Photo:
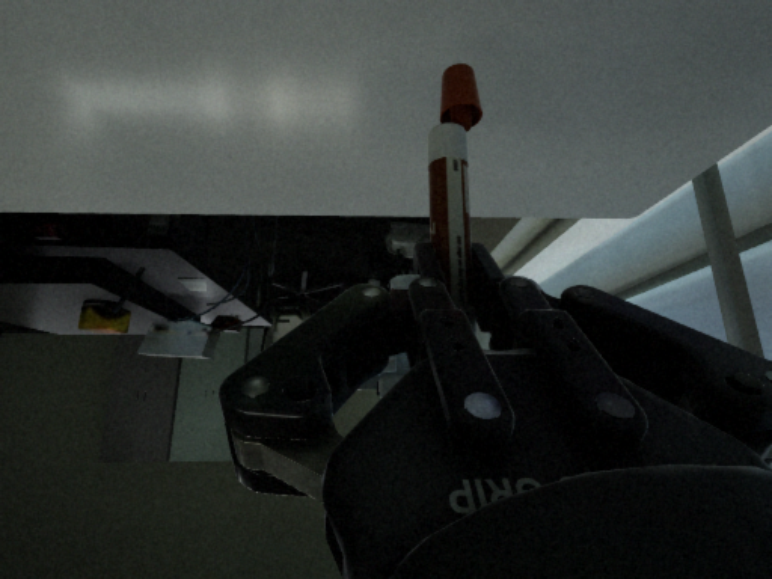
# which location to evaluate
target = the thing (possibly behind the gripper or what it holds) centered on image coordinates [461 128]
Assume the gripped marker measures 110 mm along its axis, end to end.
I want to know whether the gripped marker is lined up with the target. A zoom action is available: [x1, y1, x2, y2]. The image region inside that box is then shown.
[340, 70, 500, 230]
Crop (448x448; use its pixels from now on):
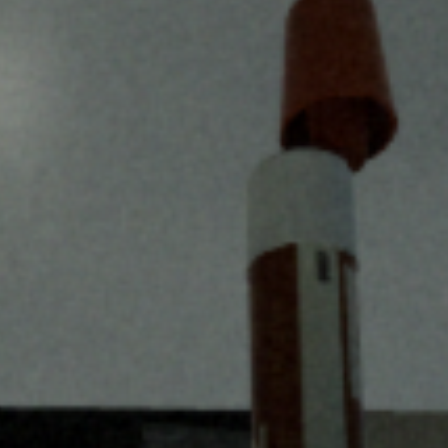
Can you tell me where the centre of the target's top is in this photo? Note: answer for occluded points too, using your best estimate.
(340, 163)
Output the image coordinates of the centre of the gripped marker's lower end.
(298, 182)
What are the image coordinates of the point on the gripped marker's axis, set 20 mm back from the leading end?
(302, 291)
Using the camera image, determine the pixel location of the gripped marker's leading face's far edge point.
(301, 215)
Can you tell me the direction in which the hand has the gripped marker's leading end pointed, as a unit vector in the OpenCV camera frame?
[0.01, -0.96, 0.26]
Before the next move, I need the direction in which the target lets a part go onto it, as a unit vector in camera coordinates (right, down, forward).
[-0.01, -0.96, 0.26]
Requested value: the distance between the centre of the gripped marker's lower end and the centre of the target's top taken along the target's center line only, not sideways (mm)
2.4
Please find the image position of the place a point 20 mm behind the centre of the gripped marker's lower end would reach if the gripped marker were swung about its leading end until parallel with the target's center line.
(304, 291)
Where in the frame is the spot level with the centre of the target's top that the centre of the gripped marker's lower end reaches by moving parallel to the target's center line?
(297, 169)
